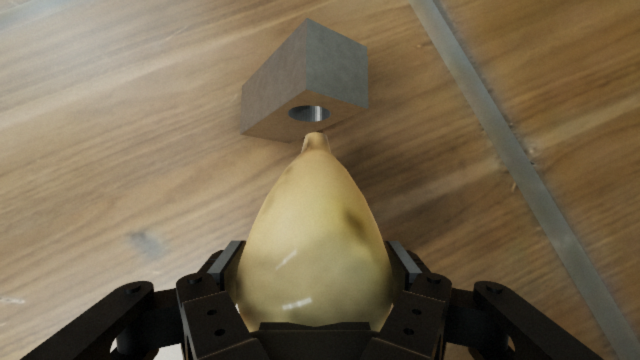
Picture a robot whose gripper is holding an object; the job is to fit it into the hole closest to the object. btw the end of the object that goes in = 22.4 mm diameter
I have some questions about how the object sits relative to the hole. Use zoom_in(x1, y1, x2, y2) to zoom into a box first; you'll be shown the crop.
zoom_in(190, 70, 430, 310)
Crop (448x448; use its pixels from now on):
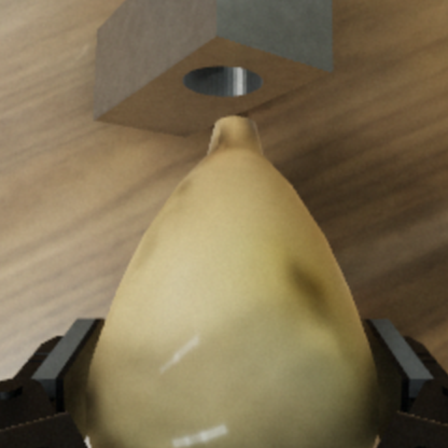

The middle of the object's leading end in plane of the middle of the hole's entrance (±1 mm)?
no

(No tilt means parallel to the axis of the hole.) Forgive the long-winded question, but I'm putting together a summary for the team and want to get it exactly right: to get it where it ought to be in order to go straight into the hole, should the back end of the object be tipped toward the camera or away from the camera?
Away

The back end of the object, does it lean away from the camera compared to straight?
No
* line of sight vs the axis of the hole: 69 degrees
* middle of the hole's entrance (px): (222, 82)
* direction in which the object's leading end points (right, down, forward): [0.00, -0.95, 0.31]
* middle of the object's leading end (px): (235, 122)
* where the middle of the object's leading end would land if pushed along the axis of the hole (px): (236, 82)
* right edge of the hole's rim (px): (262, 83)

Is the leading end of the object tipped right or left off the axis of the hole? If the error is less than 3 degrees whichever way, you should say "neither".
neither
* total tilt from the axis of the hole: 9 degrees
